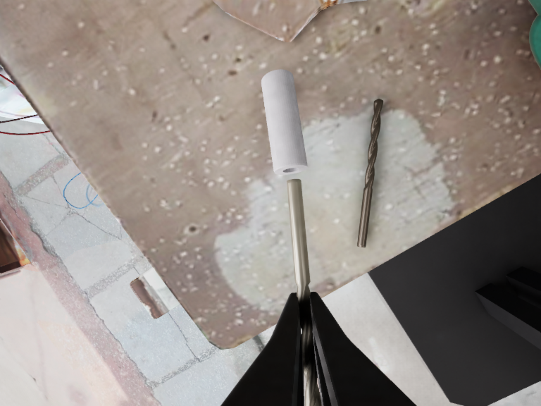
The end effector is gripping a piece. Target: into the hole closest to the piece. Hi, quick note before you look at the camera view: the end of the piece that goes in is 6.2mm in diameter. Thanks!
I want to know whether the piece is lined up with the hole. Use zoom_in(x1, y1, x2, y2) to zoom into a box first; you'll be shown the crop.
zoom_in(230, 140, 340, 250)
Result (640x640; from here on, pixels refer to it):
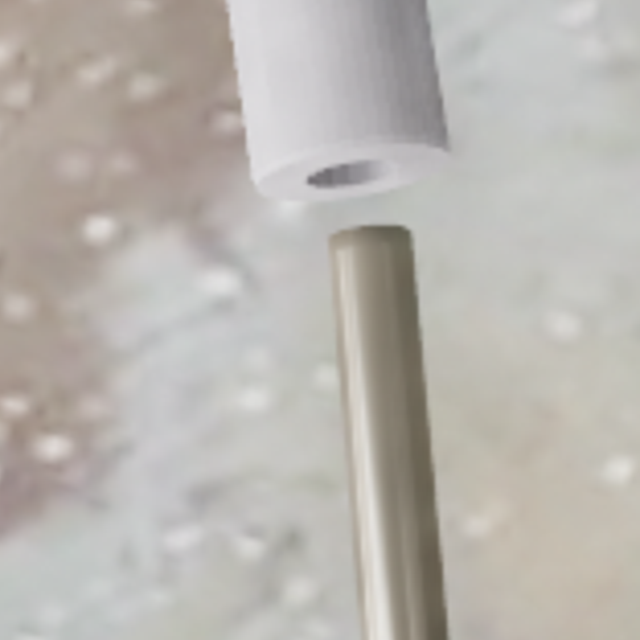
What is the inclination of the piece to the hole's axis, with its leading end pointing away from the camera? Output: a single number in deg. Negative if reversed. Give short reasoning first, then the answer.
If it were straight, the piece would be seen about 78° from end-on
It's seen about 76° from end-on
Its tail end leans 78 - 76 = 2° towards the camera, so its leading end points away from the camera
=> 2
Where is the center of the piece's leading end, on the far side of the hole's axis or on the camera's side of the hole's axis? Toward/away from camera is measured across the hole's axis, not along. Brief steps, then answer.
Leading end at (369, 235), hole at (352, 174)
Gap along the axis ≈ 5.8 mm
Pushed straight in, it lands at (358, 159)
Its miss has a component of 14.0 px towards the camera
Scale that way ≈ 3.36 px/mm
Offset = 14.0 / 3.36 = 4.2 mm
=> camera's side
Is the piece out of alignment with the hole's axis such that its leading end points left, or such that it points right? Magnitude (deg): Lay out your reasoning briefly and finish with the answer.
Leading end at (369, 235)
20 mm back along its center line: (394, 509)
If it were straight, that would be at (411, 508)
The difference has a component of 16.9 px left
At about 14.15 px/mm, that's 16.9 / 14.15 = 1.2 mm
Its tail end leans asin(1.2 / 20) = 3° that way, so its leading end points right
=> 3° right
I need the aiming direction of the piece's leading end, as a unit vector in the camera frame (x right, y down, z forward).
[-0.07, -0.98, 0.17]
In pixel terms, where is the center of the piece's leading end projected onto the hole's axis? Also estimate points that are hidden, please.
(363, 248)
